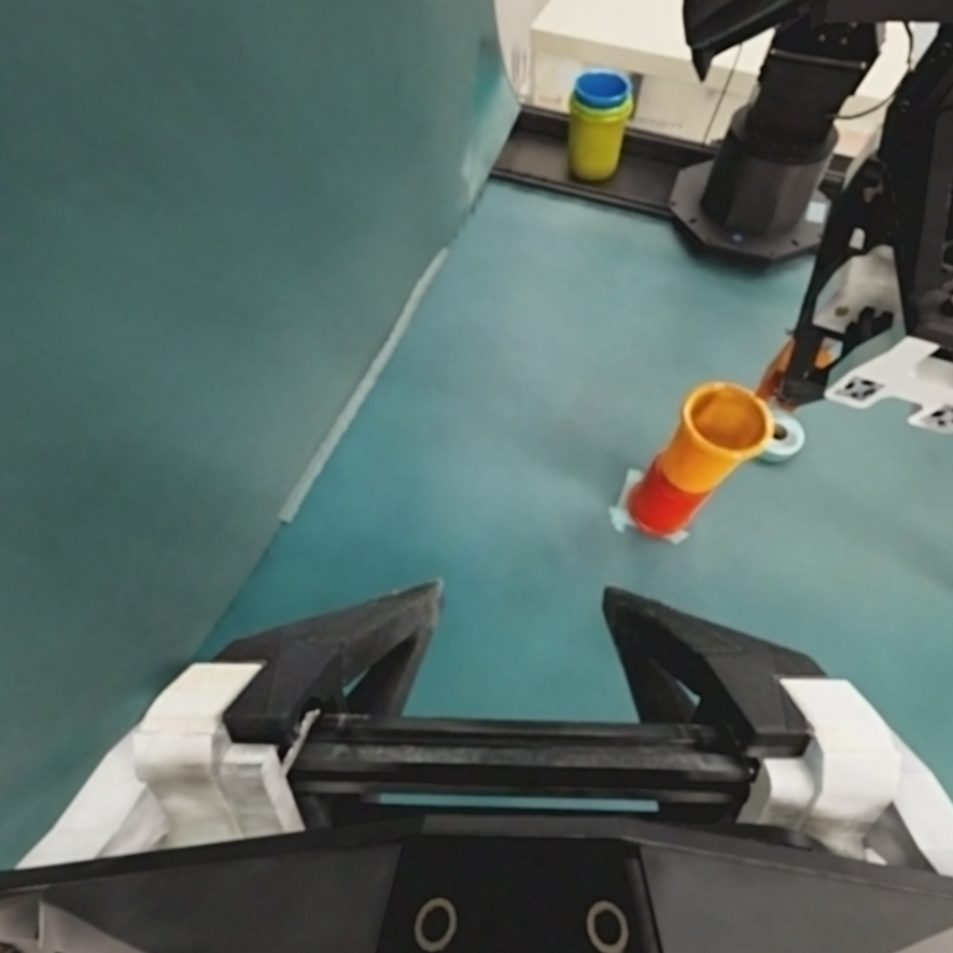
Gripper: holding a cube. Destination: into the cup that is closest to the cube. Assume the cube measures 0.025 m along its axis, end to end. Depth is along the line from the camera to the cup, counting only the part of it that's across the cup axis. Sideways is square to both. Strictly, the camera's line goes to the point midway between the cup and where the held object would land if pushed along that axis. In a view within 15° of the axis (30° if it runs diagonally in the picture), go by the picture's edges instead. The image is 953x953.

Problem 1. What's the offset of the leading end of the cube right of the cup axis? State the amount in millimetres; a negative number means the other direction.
14.0
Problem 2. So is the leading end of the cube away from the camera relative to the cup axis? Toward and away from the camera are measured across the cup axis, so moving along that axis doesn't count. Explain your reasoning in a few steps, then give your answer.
Leading end at (779, 390), cup at (727, 417)
Gap along the axis ≈ 21.4 mm
Pushed straight in, it lands at (759, 413)
Its miss has a component of 20.4 px away from the camera
Scale that way ≈ 1.2 px/mm
Offset = 20.4 / 1.2 = 17.0 mm
So: Yes
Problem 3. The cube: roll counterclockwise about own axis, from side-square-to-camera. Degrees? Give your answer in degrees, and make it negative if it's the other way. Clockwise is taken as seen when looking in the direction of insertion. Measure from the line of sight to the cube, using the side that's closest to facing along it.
15
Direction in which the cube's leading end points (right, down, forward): [0.01, 0.29, 0.96]
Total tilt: 5 degrees
